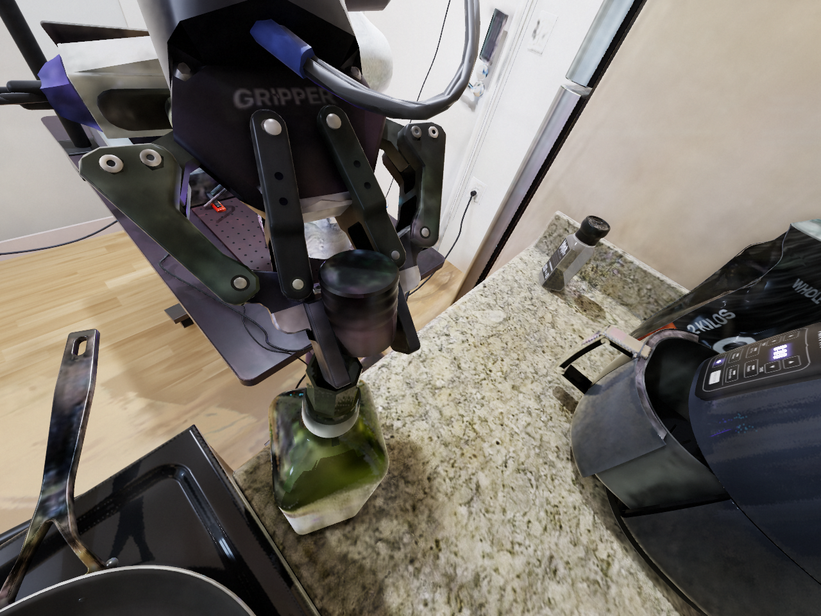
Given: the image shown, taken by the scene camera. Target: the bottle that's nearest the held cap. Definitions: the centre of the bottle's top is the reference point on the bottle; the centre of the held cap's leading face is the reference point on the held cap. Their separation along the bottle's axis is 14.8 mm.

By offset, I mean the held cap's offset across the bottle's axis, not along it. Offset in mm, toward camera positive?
-12.6 mm

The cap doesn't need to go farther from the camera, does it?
No, it doesn't.

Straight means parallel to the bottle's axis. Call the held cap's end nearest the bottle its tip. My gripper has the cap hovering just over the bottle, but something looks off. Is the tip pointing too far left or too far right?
Too far right.

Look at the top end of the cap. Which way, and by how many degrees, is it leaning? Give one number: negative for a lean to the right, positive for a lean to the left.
+8.8°

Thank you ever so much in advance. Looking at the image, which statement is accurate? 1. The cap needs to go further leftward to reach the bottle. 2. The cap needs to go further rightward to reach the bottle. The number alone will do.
1

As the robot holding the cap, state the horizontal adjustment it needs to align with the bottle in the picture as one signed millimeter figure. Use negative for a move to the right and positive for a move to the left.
+10.0 mm

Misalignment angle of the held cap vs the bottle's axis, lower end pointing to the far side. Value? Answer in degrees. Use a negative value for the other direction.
-7.4

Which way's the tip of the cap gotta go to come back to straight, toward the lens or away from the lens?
Away
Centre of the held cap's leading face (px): (362,330)
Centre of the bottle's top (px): (334,368)
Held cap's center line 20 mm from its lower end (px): (360,297)
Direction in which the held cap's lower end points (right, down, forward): [-0.07, 0.73, 0.68]
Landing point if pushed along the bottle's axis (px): (359,347)
